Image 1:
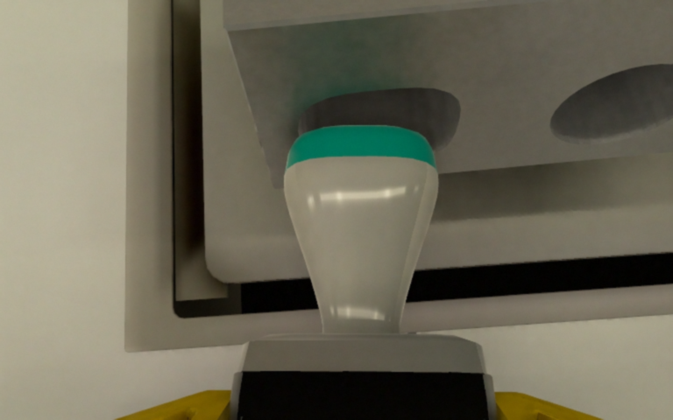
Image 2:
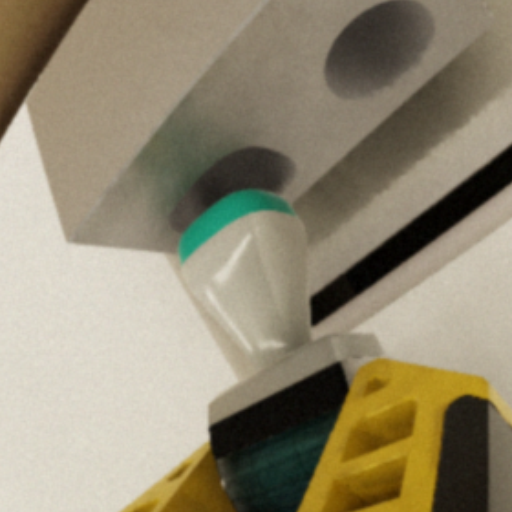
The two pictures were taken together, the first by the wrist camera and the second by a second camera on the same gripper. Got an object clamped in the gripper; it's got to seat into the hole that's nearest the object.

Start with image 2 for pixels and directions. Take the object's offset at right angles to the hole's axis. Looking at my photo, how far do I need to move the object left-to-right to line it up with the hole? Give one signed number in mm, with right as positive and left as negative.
+3.1 mm
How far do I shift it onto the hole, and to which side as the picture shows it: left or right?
3.1 mm to the right
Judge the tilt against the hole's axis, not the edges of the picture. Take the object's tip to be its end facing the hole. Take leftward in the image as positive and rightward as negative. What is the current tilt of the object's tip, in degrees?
-5°
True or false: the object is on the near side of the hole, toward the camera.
False
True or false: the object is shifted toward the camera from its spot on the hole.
False
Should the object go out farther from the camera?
No
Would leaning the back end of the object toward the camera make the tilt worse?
No
